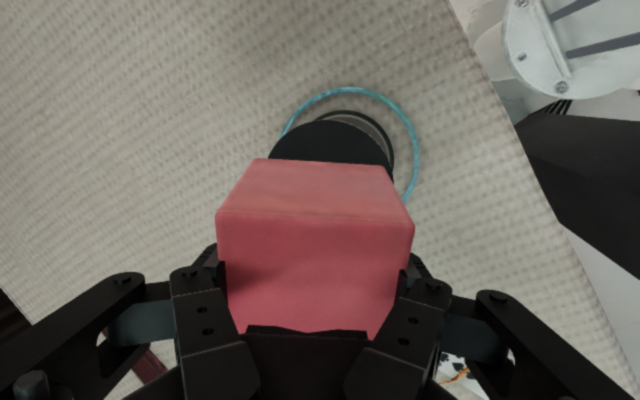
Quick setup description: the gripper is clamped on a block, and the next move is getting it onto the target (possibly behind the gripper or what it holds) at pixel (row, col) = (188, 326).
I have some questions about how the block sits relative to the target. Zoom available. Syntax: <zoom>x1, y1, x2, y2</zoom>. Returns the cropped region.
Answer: <zoom>120, 0, 450, 330</zoom>
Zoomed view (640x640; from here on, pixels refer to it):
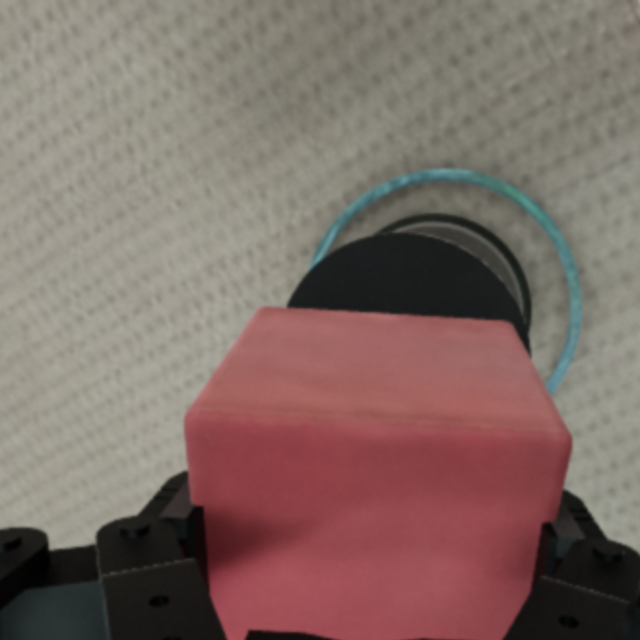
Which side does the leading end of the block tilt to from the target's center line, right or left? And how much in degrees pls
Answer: Left, 10 degrees
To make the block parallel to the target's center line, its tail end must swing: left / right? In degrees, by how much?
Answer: Left, 10 degrees
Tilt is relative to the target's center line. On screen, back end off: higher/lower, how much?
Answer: Lower, 6°
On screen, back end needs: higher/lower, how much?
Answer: Higher, 6°
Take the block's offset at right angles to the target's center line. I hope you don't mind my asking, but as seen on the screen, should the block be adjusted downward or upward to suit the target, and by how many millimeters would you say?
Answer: Upward, 10.8 mm
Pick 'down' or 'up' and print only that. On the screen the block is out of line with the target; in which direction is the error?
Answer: down
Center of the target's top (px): [399, 364]
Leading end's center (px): [375, 425]
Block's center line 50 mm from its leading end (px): [368, 526]
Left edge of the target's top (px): [275, 358]
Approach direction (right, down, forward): [0.18, -0.28, 0.94]
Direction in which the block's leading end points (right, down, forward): [0.01, -0.39, 0.92]
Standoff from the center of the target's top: 29.1 mm
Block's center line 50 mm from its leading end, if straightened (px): [329, 503]
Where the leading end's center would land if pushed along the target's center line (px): [393, 396]
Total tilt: 12 degrees
